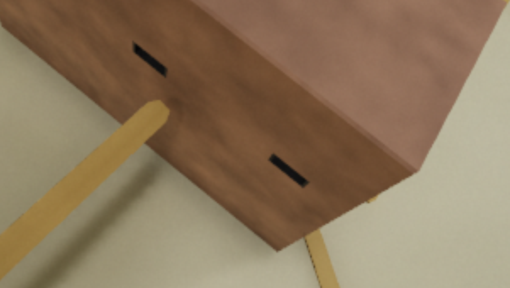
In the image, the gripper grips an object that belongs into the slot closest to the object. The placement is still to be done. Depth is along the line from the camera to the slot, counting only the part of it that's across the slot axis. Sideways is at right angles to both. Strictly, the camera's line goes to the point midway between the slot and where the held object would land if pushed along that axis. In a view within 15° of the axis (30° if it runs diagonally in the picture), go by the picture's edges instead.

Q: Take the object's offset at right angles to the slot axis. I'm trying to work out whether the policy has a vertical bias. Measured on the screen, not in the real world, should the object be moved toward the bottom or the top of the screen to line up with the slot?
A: Top

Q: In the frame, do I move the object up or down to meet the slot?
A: up
